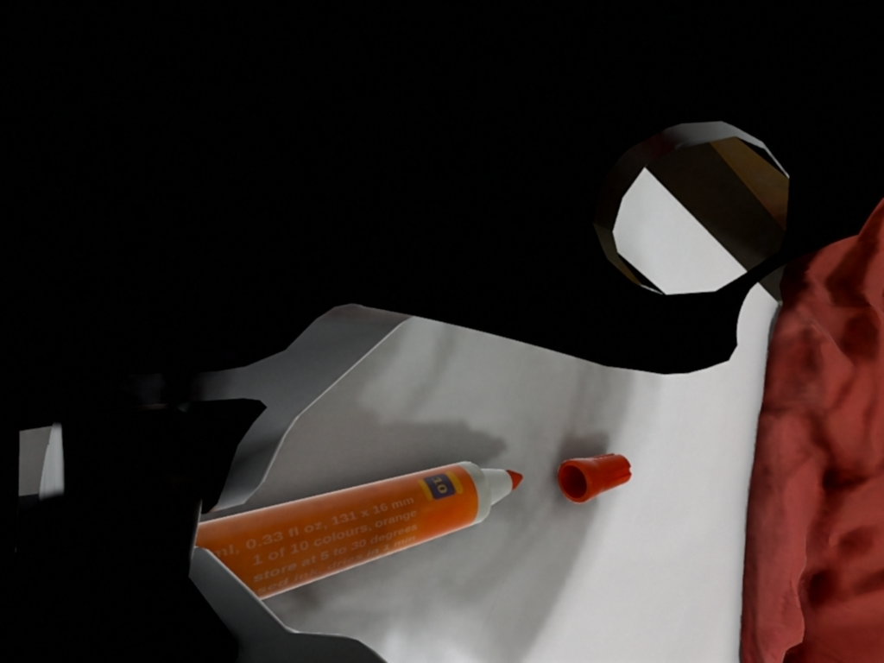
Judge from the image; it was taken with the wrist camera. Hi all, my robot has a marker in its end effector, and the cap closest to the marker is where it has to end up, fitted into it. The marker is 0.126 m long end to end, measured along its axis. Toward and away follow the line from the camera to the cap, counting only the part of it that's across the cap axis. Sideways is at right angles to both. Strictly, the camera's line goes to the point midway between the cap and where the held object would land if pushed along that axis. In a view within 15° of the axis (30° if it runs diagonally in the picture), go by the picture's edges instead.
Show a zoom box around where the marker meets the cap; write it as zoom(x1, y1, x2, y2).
zoom(390, 350, 620, 580)
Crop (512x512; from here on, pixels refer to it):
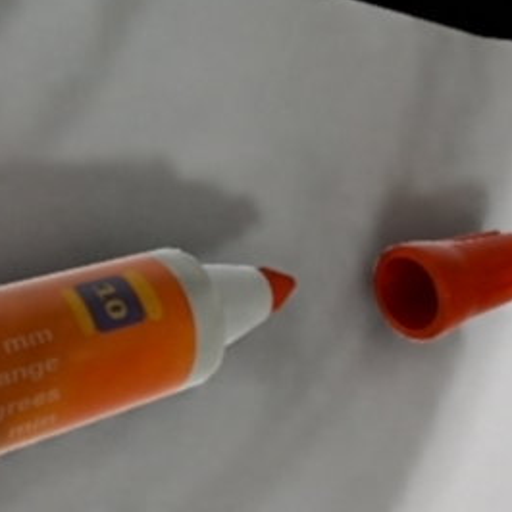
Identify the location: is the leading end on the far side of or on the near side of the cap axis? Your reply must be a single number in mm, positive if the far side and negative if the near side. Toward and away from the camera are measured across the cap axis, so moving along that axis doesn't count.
-5.4
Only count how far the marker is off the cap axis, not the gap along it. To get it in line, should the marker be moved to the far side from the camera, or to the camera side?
To the far side from the camera, 5.4 mm.
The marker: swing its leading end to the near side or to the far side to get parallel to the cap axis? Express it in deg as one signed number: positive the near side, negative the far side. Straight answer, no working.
4
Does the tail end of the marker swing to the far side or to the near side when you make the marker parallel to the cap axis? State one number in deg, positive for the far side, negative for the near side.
4
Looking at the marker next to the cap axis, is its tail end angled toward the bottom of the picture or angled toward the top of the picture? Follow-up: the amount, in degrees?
Down, 1°
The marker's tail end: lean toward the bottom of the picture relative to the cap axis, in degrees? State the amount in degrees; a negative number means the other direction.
1
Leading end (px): (293, 281)
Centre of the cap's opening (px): (408, 293)
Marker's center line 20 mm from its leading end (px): (190, 311)
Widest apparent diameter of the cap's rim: 76 px
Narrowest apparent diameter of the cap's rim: 53 px
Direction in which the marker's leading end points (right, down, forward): [0.77, 0.02, 0.64]
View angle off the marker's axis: 43°
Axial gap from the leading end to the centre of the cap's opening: 27.8 mm
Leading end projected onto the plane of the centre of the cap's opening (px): (420, 248)
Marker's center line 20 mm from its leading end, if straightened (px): (182, 311)
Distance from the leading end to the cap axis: 8.0 mm
